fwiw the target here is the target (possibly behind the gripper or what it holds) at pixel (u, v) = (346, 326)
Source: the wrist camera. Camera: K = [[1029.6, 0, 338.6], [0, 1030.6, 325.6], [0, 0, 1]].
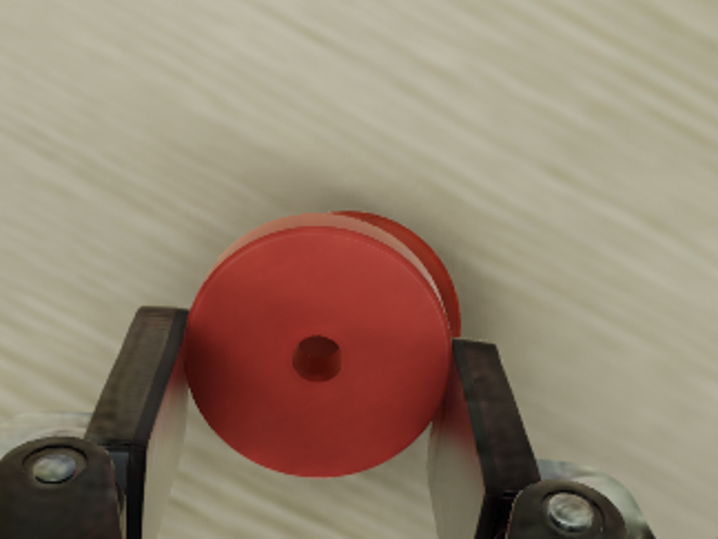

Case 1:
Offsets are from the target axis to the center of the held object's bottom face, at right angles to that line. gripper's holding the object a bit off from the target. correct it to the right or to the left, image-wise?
to the right
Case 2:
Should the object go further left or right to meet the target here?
right
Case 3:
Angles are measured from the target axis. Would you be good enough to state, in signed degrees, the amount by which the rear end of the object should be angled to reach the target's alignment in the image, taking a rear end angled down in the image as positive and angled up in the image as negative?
-12°
